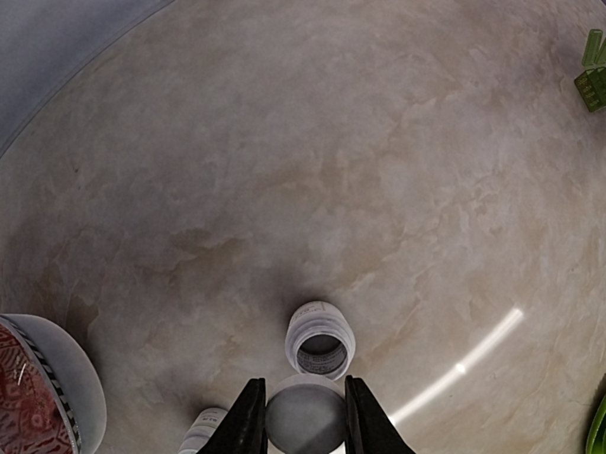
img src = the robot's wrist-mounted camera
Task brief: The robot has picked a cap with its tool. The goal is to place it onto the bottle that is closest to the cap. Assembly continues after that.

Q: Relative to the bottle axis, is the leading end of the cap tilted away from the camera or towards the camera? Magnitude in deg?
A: 7.2 degrees away
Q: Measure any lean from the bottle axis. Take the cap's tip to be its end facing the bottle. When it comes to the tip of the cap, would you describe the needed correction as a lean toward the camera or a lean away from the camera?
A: Toward
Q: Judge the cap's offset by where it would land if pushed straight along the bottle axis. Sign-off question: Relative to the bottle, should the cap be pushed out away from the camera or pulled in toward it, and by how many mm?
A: In toward the camera, 11 mm
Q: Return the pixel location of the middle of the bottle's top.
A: (322, 358)
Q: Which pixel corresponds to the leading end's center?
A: (307, 409)
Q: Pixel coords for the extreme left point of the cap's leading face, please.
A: (267, 411)
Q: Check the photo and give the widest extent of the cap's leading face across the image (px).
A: 80
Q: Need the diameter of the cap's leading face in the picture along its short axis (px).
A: 70
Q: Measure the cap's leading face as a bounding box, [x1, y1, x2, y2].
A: [267, 373, 347, 443]
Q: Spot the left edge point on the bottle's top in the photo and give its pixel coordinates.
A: (293, 360)
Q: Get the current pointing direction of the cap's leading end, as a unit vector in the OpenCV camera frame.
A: [0.02, 0.22, 0.98]
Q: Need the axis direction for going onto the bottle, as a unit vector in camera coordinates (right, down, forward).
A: [0.01, 0.10, 1.00]
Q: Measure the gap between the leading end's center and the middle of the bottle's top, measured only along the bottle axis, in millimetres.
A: 25
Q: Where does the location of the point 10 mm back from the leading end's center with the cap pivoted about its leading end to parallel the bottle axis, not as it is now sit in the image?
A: (307, 423)
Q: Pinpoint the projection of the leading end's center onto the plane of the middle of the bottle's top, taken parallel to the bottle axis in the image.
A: (307, 383)
